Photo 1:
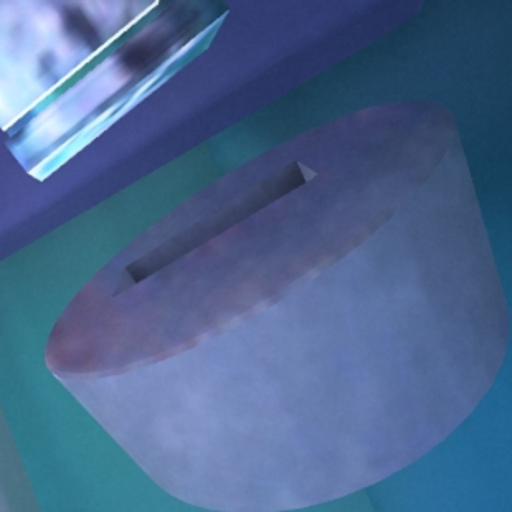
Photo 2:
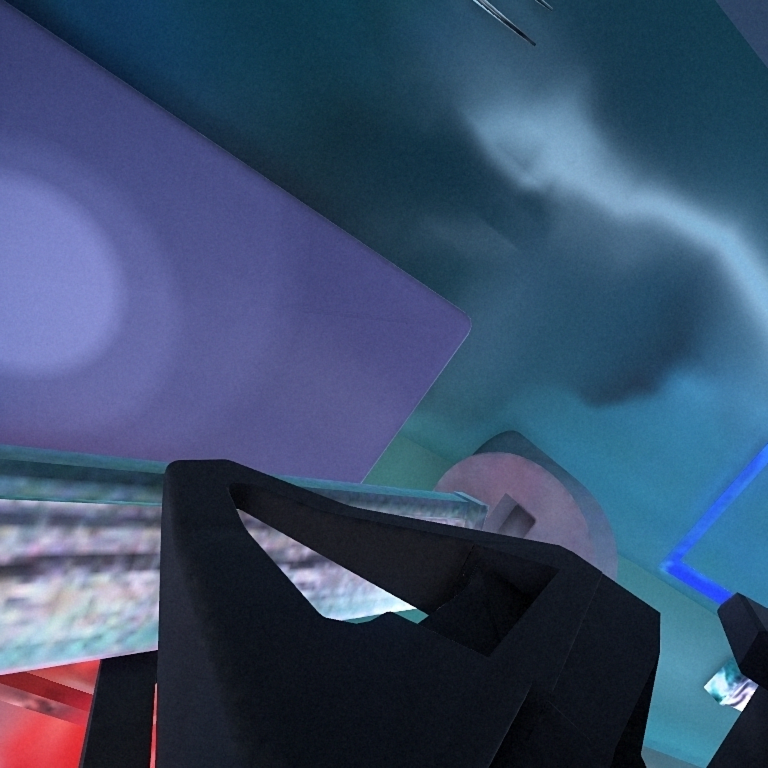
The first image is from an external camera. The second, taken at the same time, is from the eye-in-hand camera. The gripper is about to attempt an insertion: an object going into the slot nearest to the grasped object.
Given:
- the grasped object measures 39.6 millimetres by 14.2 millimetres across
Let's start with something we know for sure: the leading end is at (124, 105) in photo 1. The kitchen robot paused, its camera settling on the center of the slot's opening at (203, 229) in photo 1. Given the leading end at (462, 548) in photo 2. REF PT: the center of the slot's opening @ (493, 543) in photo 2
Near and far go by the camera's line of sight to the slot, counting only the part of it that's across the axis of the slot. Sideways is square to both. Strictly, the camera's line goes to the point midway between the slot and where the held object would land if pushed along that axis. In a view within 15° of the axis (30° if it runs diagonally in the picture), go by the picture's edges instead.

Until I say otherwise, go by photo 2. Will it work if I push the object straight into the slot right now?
No. Tilt the object's tail end 2.1° toward the bottom of the picture and 5.7° nearer to the camera, pivoting on its leading end. Turn it 18.4° clockwise, as seen from its tail end. Then guide it straight in.
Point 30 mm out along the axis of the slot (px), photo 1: (112, 81)
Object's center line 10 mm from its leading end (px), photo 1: (87, 49)
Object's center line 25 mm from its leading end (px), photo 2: (416, 549)
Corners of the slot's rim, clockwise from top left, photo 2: (505, 492), (537, 519), (481, 596), (455, 565)
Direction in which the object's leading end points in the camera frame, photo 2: [0.76, 0.25, 0.61]
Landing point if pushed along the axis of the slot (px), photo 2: (494, 545)
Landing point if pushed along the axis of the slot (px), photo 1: (201, 231)
